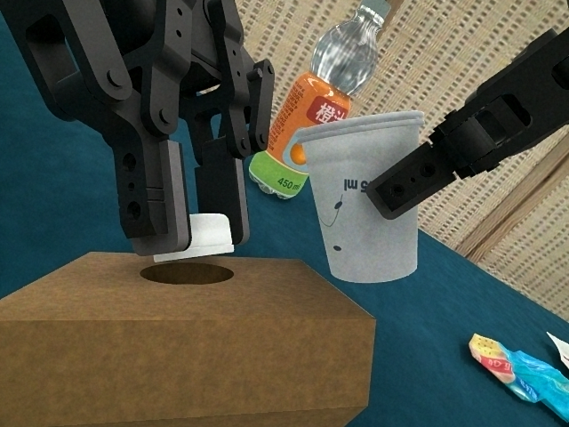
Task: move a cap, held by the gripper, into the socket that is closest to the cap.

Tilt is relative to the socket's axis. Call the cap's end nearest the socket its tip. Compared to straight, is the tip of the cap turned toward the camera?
Yes

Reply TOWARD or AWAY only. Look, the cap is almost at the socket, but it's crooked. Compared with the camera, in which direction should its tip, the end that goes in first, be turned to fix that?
AWAY

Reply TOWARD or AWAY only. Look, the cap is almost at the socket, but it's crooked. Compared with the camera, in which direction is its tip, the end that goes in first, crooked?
TOWARD

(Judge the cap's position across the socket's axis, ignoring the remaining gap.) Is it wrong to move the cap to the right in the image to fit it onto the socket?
Yes

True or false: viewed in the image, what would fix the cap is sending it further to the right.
False

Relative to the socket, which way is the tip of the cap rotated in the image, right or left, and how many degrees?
Right, 10 degrees

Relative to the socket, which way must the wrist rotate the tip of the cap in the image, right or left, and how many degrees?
Left, 10 degrees
